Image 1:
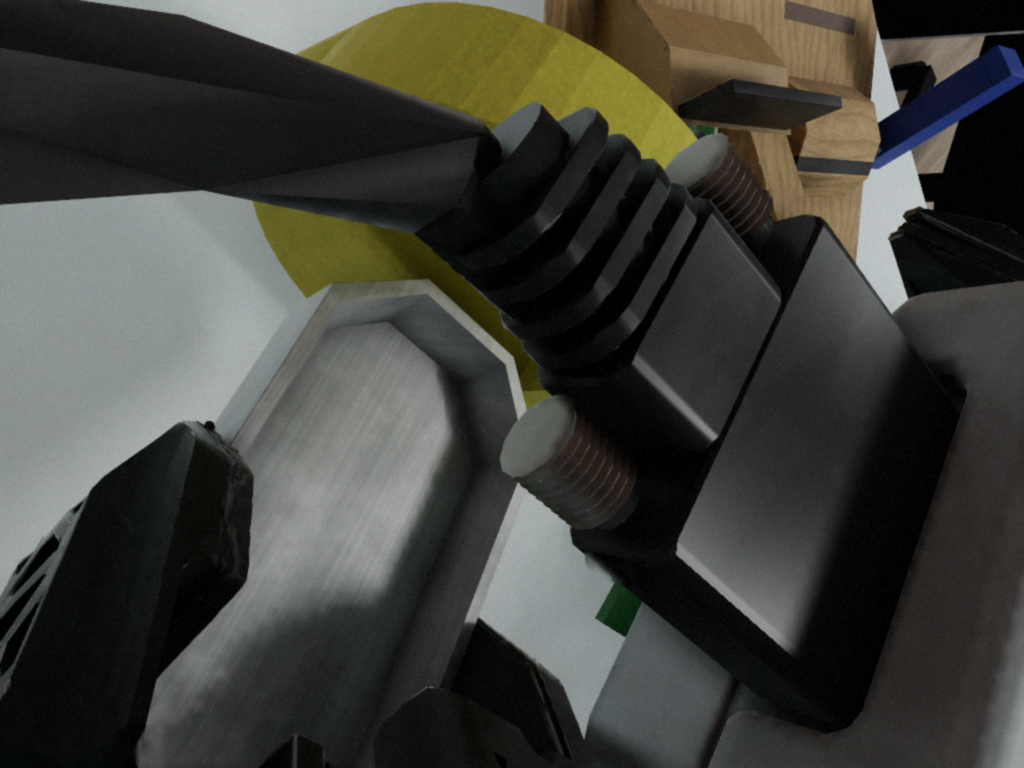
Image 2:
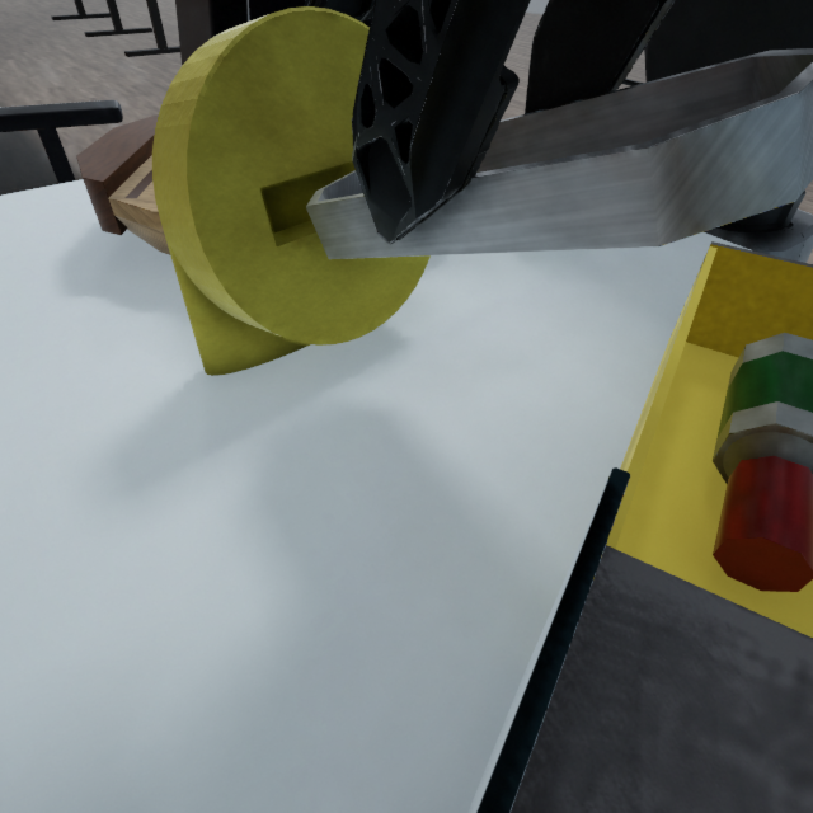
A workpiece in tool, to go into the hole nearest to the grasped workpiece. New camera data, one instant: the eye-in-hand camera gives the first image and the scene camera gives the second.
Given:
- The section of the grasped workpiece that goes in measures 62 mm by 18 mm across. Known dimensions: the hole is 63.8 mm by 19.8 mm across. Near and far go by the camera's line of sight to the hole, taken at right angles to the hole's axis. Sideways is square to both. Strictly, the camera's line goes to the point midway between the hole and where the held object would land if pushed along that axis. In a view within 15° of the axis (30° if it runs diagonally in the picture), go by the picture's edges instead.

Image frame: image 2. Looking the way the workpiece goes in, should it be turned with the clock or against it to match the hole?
With it
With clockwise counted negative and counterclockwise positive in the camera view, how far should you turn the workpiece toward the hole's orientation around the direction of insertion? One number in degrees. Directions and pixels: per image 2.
-7.9°
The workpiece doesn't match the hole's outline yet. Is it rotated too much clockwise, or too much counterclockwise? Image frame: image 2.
It's rotated too much counterclockwise.
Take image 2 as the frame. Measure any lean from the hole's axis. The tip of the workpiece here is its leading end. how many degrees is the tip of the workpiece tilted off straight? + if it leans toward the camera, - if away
-1.6°
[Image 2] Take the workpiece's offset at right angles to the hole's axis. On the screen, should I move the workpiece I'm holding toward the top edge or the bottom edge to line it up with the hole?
top
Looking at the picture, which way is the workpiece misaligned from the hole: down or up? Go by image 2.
Down
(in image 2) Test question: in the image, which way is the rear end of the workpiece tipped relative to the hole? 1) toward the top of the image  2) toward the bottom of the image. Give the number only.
1
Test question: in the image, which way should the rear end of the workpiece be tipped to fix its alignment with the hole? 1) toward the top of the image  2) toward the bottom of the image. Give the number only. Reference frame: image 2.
2
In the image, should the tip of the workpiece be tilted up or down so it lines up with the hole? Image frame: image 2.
up
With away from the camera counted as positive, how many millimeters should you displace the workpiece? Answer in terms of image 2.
-1.9 mm
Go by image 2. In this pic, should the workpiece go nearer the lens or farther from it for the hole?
Nearer
